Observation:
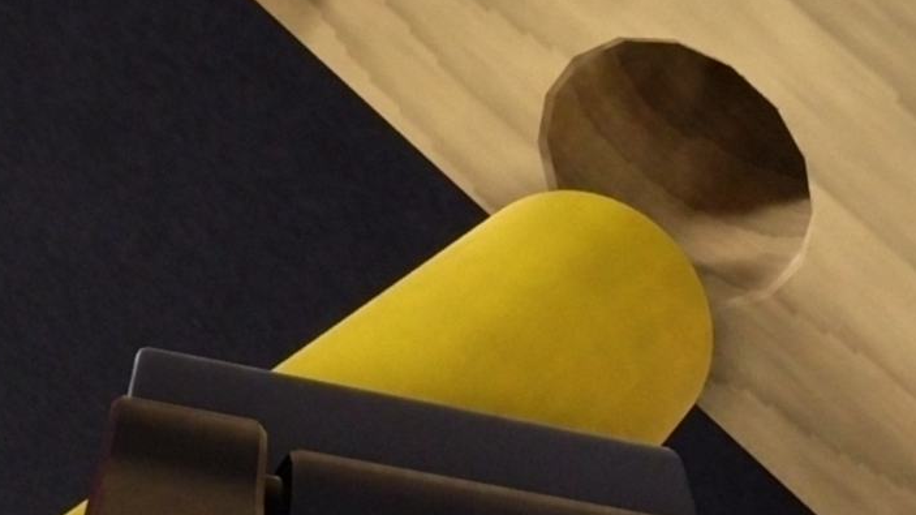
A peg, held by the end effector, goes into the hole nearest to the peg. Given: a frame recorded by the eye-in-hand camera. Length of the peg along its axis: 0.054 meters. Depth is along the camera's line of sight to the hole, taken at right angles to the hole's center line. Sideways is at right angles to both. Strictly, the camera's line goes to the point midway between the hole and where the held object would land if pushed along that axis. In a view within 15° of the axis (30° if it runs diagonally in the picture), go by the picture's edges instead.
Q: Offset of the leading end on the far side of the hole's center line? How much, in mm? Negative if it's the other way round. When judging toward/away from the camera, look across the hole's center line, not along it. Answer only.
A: +8.5
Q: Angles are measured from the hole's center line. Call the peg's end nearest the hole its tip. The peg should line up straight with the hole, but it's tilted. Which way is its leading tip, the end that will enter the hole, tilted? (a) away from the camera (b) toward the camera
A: a
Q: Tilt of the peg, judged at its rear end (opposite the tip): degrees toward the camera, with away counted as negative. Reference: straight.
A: 17°
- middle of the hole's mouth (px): (672, 178)
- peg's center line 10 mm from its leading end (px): (517, 382)
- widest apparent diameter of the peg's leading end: 275 px
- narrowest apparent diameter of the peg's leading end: 239 px
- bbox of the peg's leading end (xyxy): [461, 186, 718, 444]
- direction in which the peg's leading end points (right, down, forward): [0.38, -0.33, 0.86]
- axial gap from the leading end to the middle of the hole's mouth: 4.2 mm
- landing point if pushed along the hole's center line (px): (620, 280)
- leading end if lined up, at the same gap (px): (637, 215)
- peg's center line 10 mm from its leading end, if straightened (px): (494, 418)
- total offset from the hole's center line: 8.6 mm
